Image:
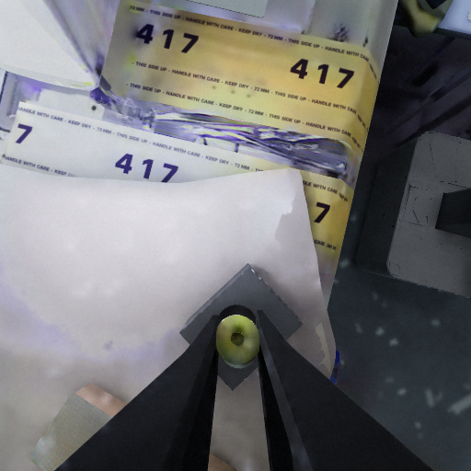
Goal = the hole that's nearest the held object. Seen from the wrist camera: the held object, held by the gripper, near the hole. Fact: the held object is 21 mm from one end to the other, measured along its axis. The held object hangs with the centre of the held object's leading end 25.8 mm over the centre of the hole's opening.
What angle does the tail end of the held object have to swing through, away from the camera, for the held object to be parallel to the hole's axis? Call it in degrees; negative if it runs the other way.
34
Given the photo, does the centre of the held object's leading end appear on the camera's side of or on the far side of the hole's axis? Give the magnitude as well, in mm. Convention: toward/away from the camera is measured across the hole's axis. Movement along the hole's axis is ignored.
Camera's side, 0.2 mm
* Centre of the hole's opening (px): x=237, y=326
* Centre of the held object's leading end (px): x=237, y=345
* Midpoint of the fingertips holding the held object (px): x=237, y=322
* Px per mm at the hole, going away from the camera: 1.6
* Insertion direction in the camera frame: [0.01, 0.02, 1.00]
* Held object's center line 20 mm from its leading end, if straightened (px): x=237, y=368
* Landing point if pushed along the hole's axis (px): x=237, y=325
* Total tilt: 34°
